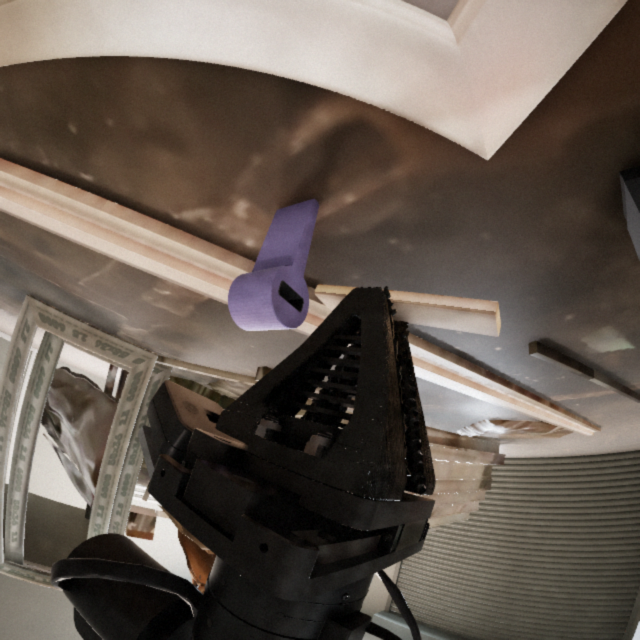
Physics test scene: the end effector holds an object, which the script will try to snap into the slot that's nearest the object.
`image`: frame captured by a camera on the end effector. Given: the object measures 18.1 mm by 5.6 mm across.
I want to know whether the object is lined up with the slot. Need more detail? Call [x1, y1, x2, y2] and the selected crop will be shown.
[220, 210, 480, 470]
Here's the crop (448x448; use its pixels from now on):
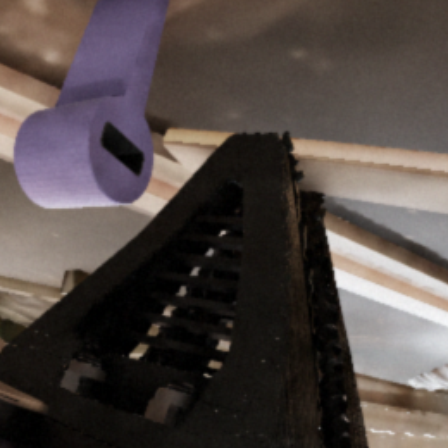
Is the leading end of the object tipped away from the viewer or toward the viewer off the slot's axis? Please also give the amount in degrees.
10 degrees away
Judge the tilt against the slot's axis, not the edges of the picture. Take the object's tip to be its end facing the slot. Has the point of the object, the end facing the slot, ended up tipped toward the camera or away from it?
Away from it
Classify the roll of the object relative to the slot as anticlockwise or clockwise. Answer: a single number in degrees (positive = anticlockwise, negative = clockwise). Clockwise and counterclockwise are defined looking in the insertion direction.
-3
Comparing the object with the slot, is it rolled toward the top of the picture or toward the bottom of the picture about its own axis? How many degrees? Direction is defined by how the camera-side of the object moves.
3 degrees up
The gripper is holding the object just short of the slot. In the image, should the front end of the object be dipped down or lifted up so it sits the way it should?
down
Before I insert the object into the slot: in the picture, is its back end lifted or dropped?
Dropped
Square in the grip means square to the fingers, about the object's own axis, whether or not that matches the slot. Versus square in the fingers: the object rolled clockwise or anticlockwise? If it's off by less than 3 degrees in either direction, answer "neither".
neither
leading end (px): [182, 152]
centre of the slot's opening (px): [123, 149]
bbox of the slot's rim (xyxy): [100, 121, 144, 176]
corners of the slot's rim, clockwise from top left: [107, 121], [144, 154], [138, 176], [100, 144]
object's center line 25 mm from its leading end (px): [258, 161]
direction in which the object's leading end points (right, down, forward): [-0.76, -0.13, 0.64]
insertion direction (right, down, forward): [-0.85, 0.05, 0.52]
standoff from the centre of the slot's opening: 21.6 mm
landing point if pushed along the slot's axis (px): [120, 158]
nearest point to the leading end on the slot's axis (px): [184, 142]
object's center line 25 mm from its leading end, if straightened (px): [265, 144]
